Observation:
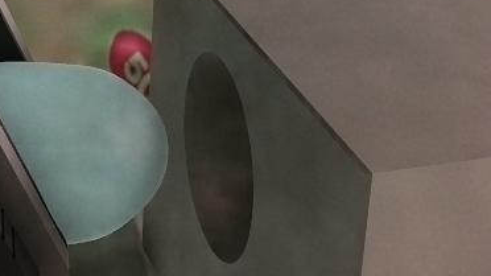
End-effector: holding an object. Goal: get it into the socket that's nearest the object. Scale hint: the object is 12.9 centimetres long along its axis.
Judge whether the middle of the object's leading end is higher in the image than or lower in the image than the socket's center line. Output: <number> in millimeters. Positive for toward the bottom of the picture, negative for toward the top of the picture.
-2.2
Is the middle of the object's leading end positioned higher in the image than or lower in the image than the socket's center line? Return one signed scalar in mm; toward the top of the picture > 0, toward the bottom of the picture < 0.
2.2
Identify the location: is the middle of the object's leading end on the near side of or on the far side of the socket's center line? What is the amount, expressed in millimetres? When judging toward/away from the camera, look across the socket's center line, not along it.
7.1 mm to the far side
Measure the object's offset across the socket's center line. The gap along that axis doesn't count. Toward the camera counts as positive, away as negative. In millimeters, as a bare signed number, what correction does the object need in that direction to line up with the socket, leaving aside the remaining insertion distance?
7.1
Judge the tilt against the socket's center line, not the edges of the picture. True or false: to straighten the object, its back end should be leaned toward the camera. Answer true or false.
true
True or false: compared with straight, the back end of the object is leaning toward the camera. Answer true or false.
false
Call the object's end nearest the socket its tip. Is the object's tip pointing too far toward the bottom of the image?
Yes
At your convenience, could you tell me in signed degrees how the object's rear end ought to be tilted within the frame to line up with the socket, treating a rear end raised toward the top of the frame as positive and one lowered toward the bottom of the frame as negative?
-5°
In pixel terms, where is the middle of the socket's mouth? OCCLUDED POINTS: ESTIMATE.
(216, 157)
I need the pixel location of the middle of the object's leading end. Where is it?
(167, 150)
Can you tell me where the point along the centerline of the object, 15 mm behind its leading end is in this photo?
(77, 152)
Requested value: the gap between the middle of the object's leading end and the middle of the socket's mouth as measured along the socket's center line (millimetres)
6.3
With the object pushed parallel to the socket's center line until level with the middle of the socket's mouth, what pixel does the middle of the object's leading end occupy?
(202, 146)
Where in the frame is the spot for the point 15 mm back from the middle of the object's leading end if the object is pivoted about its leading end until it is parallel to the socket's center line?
(79, 160)
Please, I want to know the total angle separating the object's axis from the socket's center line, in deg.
8
